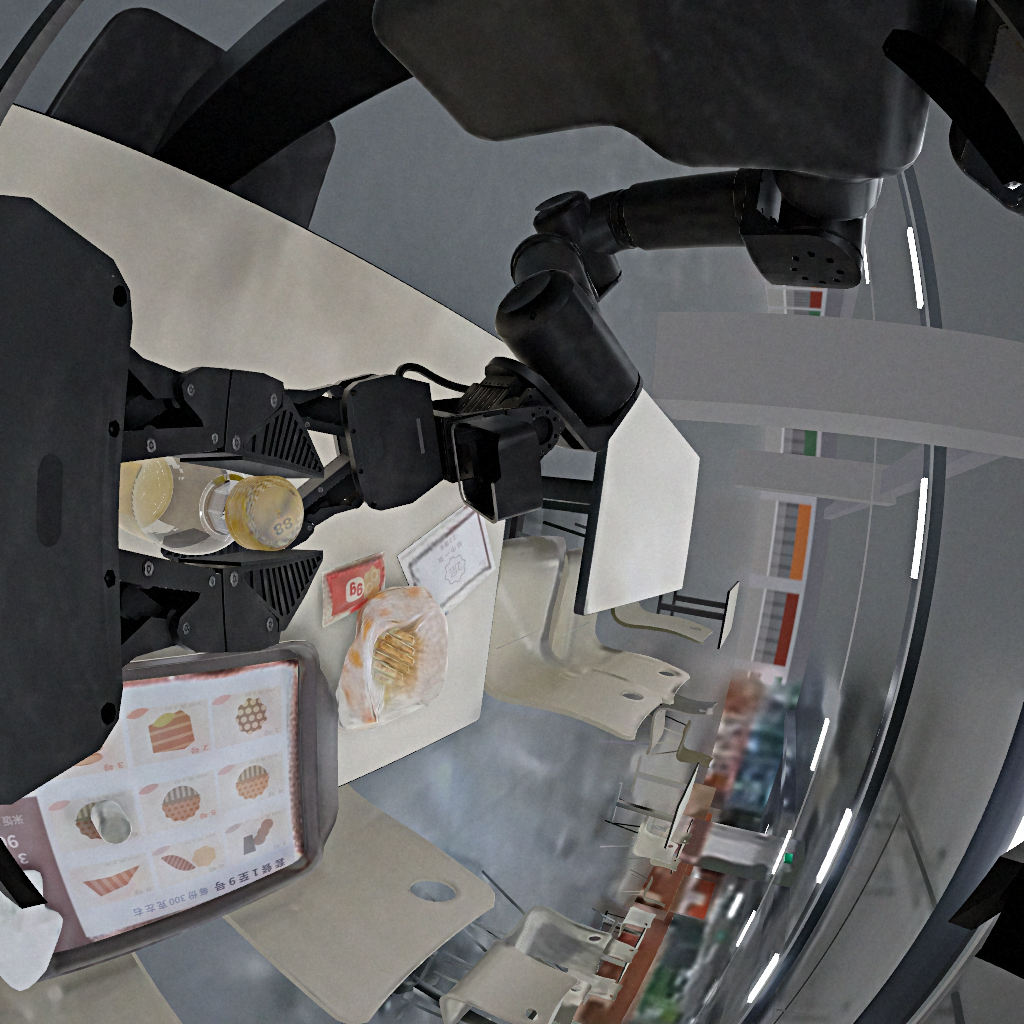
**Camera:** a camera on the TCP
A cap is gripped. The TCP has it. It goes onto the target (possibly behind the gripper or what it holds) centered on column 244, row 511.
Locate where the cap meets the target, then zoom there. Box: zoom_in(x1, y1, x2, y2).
zoom_in(190, 450, 310, 570)
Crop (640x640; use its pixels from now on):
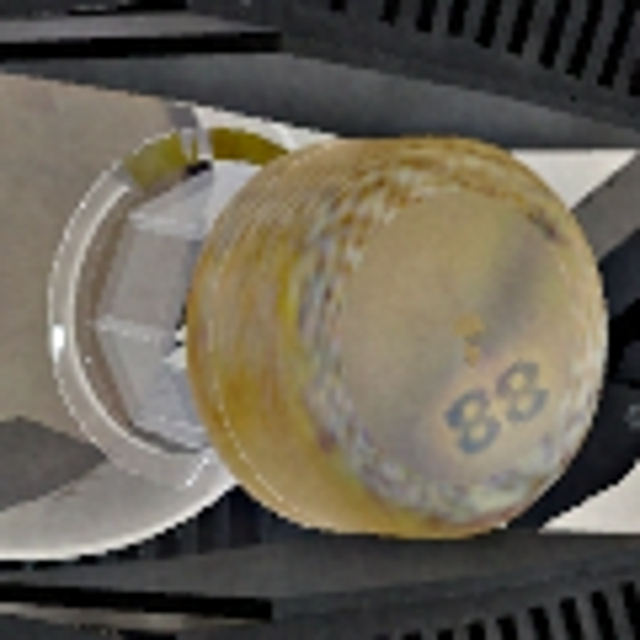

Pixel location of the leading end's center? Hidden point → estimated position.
(345, 335)

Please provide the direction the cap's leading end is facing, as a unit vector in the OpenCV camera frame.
[-0.88, -0.01, 0.48]

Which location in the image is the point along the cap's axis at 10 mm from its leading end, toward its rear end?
(412, 336)

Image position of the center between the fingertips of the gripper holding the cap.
(553, 340)

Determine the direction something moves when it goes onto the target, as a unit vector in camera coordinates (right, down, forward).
[-0.86, -0.10, 0.50]

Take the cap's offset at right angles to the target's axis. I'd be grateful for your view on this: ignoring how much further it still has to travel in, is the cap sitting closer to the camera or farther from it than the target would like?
closer

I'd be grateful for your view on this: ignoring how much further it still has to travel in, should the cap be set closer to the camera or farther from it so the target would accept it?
farther

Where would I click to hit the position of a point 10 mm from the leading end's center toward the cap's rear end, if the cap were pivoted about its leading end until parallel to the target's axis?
(410, 347)

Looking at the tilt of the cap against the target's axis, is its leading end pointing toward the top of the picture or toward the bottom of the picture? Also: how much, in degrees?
5 deg down

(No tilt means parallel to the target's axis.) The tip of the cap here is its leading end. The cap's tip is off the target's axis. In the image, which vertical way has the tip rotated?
Down

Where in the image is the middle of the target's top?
(288, 328)

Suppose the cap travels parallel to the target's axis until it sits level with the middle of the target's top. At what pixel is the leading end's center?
(265, 318)

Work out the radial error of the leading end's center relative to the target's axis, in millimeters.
2.5
